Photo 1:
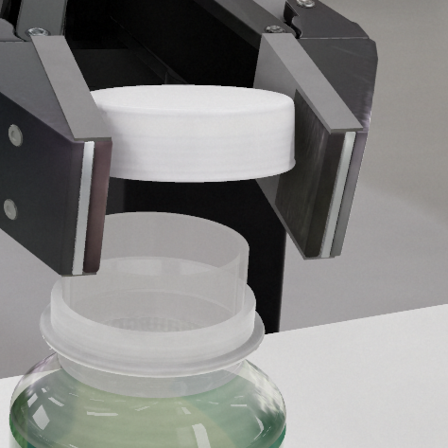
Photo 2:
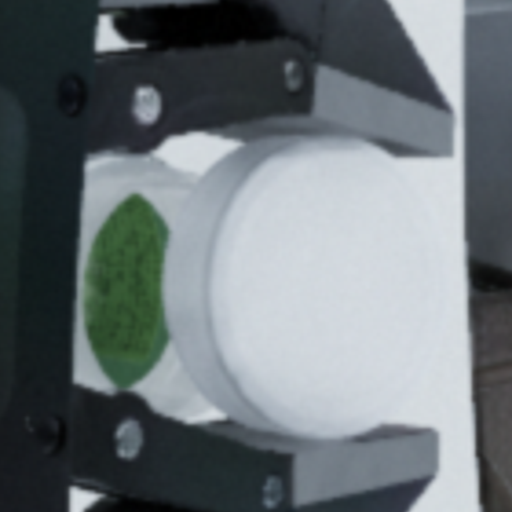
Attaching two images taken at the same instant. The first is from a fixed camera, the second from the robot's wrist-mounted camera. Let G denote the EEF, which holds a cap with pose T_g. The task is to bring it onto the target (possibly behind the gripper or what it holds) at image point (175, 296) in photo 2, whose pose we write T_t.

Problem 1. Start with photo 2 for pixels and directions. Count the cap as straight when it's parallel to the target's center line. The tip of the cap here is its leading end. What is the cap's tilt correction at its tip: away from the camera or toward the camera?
The tip needs 8° toward the camera.
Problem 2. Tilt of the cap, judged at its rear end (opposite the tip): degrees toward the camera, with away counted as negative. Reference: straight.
8°
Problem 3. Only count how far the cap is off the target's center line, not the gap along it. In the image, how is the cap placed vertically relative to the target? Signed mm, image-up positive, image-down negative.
+2.8 mm
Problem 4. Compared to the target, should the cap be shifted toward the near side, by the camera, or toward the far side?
Toward the near side, 6.5 mm.
